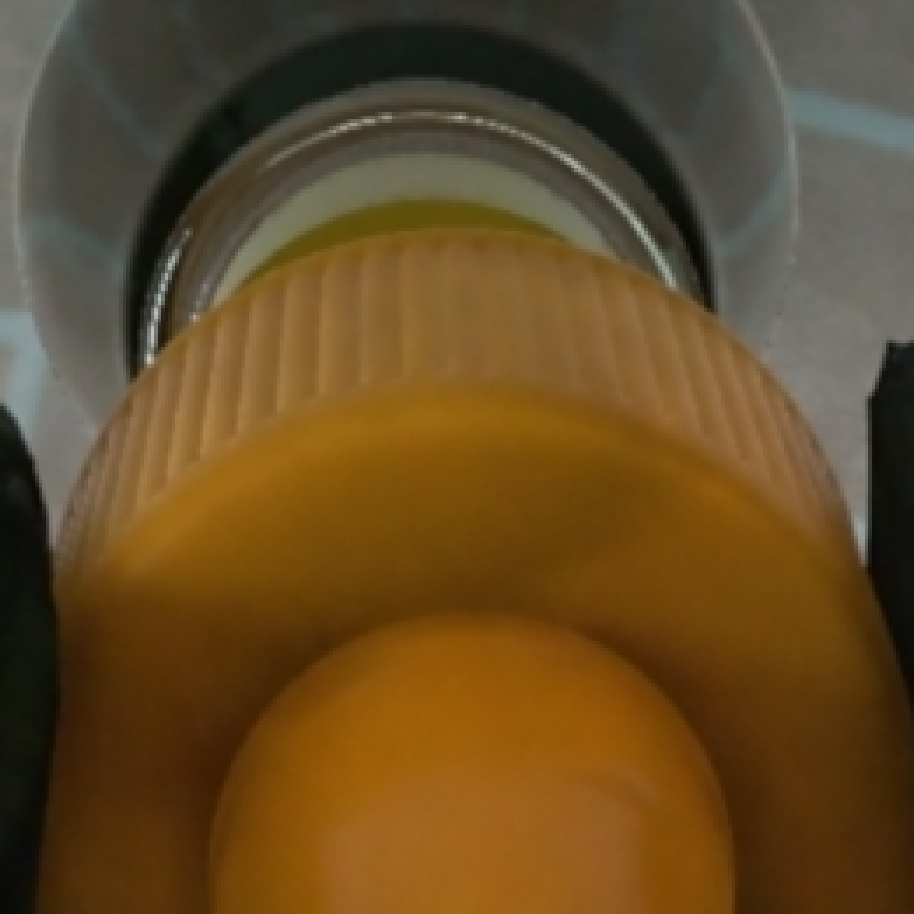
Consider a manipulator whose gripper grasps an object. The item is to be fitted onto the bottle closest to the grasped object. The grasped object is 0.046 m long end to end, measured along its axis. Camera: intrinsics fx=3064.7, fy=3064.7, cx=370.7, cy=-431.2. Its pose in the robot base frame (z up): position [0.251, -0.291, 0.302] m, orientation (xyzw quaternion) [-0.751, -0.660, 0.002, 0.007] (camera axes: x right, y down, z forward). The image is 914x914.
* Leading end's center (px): [455, 628]
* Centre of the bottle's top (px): [430, 458]
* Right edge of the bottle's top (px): [690, 432]
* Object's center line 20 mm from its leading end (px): [477, 873]
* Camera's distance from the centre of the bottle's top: 15.6 cm
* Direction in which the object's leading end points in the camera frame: [-0.01, -0.04, 1.00]
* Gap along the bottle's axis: 32.6 mm
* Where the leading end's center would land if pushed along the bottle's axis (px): [432, 405]
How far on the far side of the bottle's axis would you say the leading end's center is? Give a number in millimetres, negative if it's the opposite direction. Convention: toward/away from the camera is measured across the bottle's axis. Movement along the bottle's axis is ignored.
-2.5
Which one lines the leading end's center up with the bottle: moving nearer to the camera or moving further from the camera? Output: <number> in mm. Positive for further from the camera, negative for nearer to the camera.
2.5
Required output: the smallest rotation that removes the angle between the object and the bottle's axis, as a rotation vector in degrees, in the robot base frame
[0, -3, 0]
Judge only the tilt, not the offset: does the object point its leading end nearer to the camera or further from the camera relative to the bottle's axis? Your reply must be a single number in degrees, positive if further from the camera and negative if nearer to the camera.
-3
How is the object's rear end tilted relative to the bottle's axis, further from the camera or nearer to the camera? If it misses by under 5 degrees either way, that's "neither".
neither
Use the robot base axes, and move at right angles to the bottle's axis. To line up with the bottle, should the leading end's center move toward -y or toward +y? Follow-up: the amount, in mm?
-y, 0.5 mm
